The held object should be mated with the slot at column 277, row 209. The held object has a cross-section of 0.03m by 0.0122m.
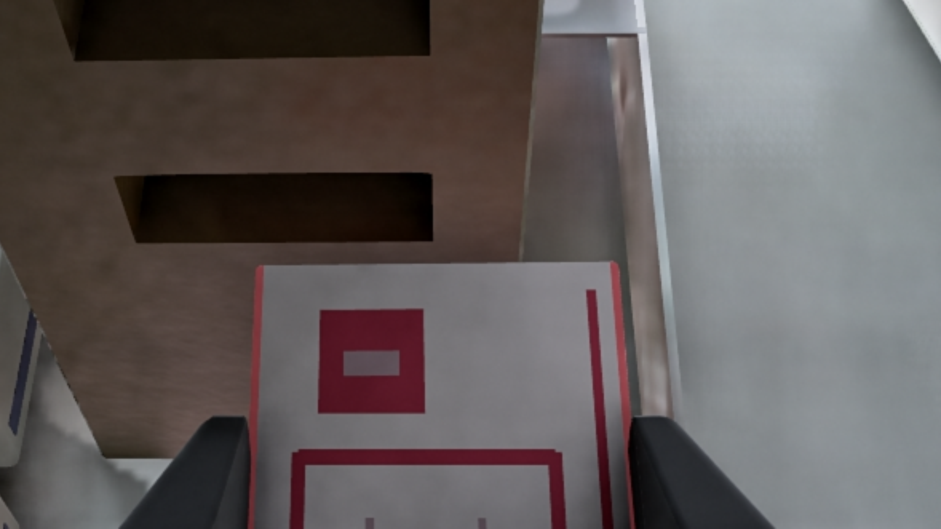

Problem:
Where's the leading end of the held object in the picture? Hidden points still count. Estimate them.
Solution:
(436, 285)
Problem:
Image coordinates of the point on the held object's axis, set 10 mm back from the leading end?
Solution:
(438, 400)
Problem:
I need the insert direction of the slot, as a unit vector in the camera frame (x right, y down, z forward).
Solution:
[0.03, -0.79, 0.61]
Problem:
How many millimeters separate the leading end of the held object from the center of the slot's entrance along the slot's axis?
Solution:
14.2 mm
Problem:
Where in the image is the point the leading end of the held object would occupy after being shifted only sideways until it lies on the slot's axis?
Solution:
(269, 339)
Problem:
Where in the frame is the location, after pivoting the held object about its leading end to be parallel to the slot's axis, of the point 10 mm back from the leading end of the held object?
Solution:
(437, 393)
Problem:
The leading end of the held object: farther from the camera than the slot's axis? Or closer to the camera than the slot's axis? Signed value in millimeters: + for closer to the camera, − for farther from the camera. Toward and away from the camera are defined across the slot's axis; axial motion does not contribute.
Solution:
11.1
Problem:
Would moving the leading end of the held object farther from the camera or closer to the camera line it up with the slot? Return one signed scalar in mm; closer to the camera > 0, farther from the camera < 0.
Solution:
-11.1
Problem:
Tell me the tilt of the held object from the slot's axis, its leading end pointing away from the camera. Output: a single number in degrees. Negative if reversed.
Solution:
-10
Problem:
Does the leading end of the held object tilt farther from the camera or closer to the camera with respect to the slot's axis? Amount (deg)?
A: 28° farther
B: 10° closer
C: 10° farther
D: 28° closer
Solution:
B
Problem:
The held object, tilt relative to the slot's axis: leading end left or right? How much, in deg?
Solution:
1° left
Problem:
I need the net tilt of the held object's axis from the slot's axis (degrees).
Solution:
10
